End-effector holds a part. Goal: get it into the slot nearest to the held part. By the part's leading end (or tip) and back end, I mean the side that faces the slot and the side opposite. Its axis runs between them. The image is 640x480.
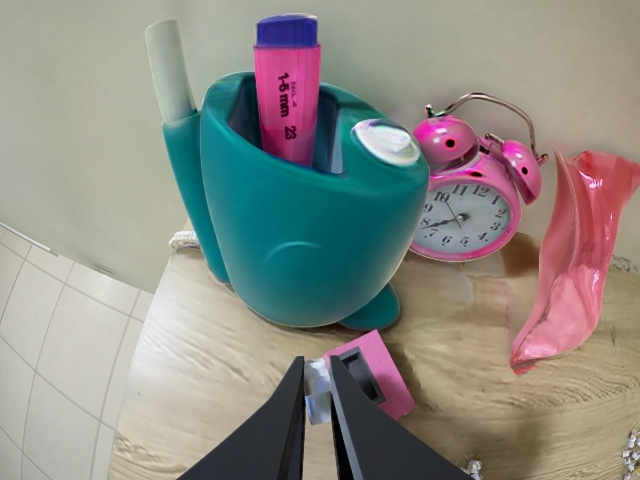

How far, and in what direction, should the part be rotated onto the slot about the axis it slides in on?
13 degrees counterclockwise
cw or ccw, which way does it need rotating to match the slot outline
ccw
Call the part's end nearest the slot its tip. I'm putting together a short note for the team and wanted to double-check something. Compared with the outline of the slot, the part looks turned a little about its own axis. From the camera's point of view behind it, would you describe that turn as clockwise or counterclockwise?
Clockwise
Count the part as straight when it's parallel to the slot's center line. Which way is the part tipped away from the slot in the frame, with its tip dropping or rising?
rising
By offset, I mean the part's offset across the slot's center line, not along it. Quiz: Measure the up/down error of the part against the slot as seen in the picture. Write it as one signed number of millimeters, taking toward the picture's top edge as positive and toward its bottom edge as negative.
-4.3 mm
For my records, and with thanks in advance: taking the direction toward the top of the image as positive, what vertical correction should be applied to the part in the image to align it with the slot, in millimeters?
+4.3 mm
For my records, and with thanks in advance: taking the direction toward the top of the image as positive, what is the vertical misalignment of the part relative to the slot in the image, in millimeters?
-4.3 mm
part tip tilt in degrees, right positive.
-5
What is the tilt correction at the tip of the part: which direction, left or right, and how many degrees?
Right, 5°
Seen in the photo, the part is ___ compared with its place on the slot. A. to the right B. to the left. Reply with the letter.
B
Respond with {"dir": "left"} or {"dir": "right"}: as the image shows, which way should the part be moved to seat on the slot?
{"dir": "right"}
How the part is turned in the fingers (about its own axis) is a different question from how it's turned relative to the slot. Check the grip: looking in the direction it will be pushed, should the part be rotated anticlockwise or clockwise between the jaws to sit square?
It should be rotated clockwise between the jaws.
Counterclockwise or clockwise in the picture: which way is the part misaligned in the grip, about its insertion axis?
counterclockwise
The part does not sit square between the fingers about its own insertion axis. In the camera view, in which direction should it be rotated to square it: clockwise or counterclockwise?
Clockwise
